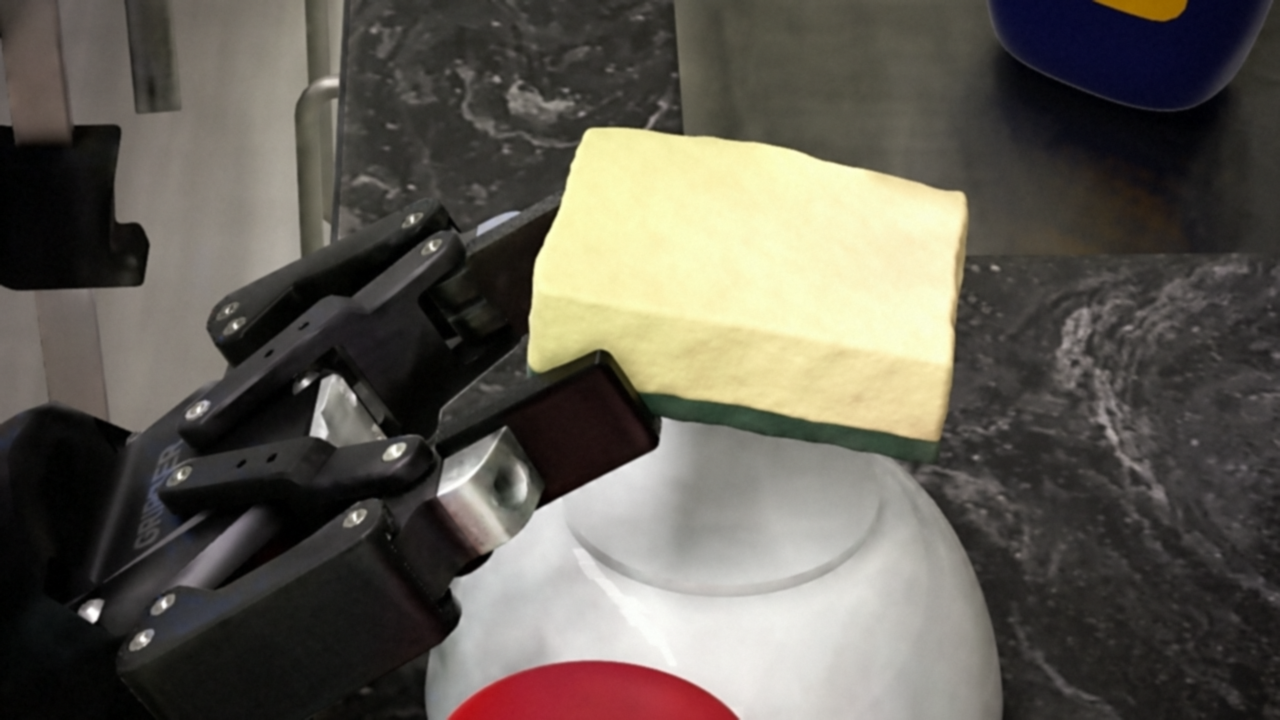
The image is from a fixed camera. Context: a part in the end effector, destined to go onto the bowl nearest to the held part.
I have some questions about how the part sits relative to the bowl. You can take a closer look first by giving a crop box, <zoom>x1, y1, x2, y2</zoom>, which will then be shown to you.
<zoom>440, 20, 1140, 720</zoom>
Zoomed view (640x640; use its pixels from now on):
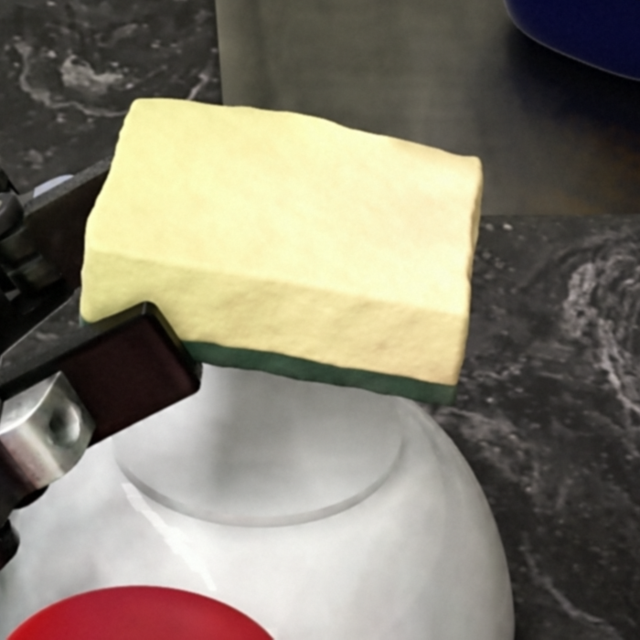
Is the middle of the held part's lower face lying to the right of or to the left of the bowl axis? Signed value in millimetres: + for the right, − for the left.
4.4
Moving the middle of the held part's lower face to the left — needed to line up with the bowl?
yes
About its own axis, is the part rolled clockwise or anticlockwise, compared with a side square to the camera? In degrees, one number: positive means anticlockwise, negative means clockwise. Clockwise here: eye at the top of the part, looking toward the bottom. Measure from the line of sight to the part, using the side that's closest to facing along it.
-1
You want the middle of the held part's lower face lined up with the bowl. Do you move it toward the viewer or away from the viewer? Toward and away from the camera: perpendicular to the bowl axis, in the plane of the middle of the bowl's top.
away
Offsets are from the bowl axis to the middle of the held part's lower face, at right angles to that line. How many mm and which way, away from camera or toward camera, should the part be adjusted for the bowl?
2.6 mm away from the camera.
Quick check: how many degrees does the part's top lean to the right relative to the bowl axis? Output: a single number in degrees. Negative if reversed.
7
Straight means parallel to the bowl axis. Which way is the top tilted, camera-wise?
Away from the camera.
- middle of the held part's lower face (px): (280, 290)
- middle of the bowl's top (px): (255, 426)
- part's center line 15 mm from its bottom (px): (290, 230)
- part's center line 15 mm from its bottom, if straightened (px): (282, 232)
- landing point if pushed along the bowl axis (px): (275, 434)
